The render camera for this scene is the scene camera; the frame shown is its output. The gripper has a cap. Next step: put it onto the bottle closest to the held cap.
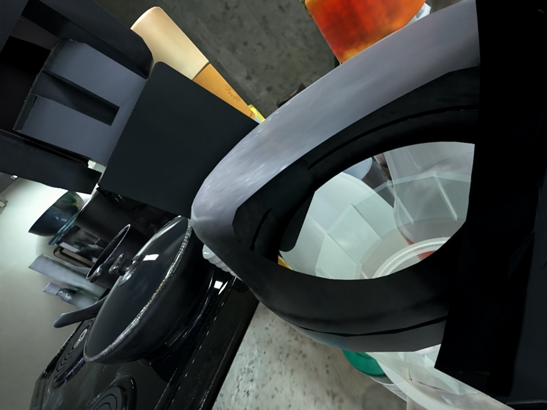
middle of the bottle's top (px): (400, 248)
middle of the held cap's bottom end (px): (370, 214)
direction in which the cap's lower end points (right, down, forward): [0.58, 0.71, 0.40]
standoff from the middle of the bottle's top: 10.0 mm
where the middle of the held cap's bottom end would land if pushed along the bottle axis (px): (398, 248)
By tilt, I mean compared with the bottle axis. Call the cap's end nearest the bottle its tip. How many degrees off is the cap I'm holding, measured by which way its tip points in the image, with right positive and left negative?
-5.4°
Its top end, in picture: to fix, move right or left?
left
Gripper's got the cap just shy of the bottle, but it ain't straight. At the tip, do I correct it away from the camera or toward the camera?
Away
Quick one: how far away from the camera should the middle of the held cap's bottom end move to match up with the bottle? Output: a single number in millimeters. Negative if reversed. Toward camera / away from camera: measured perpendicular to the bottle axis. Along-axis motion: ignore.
-0.2
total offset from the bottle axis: 0.4 mm
